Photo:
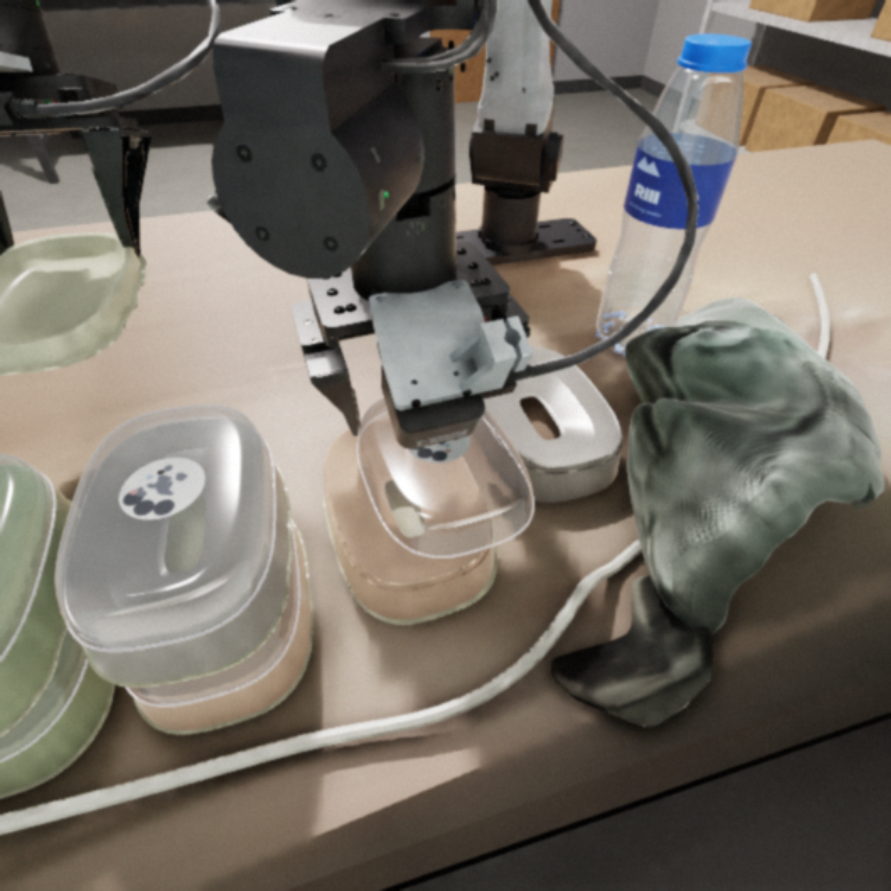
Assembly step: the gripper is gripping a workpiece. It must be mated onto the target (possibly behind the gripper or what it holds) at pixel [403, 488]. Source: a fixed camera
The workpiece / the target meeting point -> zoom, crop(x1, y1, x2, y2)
crop(250, 200, 710, 660)
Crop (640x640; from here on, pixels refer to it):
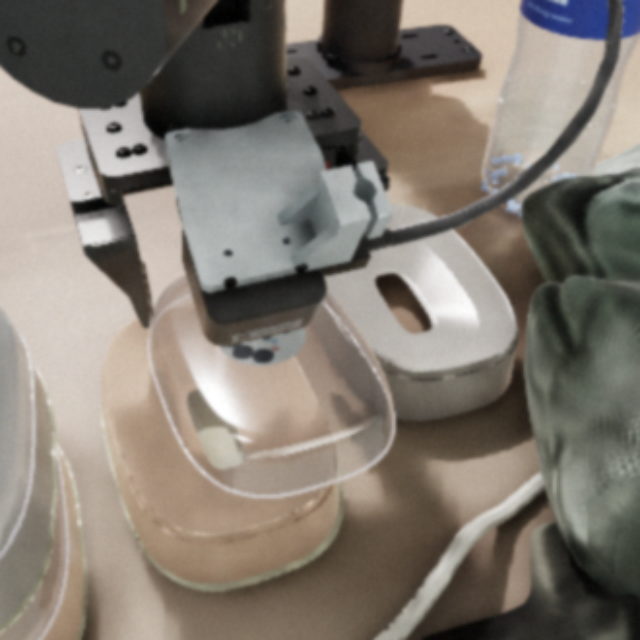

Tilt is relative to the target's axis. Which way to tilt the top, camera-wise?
Toward the camera.

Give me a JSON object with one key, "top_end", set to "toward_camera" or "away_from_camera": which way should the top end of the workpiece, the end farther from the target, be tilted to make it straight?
{"top_end": "toward_camera"}

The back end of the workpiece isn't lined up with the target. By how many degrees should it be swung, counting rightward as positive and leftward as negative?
+2°

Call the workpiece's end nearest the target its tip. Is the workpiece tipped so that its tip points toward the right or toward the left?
Its tip points toward the right.

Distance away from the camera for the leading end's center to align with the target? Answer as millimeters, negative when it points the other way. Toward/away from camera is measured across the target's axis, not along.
-7
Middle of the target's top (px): (213, 401)
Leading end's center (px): (264, 373)
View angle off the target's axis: 40°
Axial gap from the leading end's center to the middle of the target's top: 10 mm
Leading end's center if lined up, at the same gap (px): (212, 387)
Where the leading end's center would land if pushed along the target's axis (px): (264, 387)
